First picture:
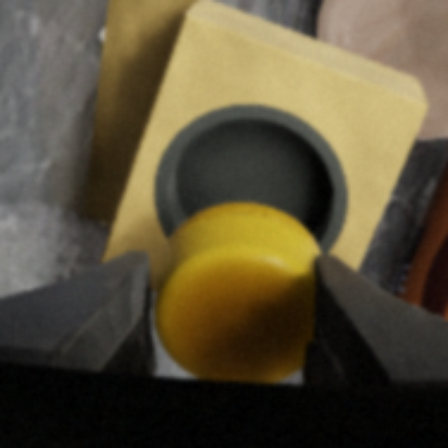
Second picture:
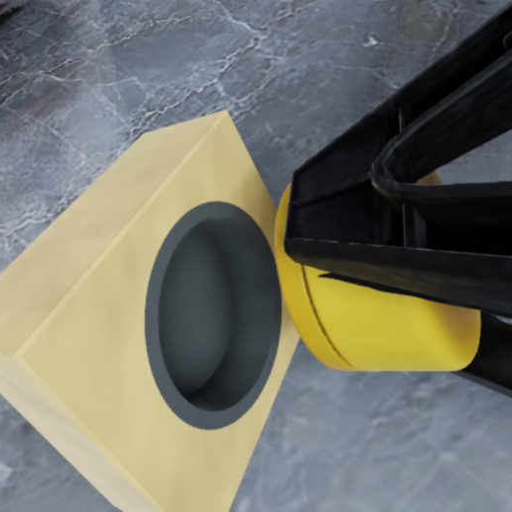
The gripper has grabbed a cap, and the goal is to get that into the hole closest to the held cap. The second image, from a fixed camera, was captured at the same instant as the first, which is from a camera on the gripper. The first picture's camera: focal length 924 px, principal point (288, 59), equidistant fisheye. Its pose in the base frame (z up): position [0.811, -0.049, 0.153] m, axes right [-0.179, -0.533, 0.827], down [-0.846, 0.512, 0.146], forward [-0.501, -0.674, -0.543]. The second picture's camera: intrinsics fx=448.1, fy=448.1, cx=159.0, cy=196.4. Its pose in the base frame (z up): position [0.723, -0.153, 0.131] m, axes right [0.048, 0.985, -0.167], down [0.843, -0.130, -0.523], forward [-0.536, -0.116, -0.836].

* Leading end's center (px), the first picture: (242, 274)
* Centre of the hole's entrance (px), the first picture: (250, 198)
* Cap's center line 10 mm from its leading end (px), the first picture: (241, 304)
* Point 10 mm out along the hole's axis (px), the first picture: (245, 216)
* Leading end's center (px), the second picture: (327, 267)
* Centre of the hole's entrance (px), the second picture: (224, 310)
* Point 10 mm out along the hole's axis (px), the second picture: (274, 315)
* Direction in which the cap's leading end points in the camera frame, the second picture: [-0.69, 0.24, 0.69]
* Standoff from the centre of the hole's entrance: 17.5 mm
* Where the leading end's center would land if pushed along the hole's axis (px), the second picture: (236, 266)
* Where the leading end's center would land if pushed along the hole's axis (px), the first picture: (250, 238)
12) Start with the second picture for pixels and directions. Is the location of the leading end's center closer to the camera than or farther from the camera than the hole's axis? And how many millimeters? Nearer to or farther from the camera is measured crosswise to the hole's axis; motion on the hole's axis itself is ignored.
3.2 mm farther
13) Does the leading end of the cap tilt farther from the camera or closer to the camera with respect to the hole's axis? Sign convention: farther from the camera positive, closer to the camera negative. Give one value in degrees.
+1
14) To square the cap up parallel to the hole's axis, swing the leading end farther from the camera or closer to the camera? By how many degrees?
1° closer
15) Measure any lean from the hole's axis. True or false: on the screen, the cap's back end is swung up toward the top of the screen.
True
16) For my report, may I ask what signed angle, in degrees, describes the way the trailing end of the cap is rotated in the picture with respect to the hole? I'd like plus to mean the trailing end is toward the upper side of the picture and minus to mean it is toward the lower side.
+8°
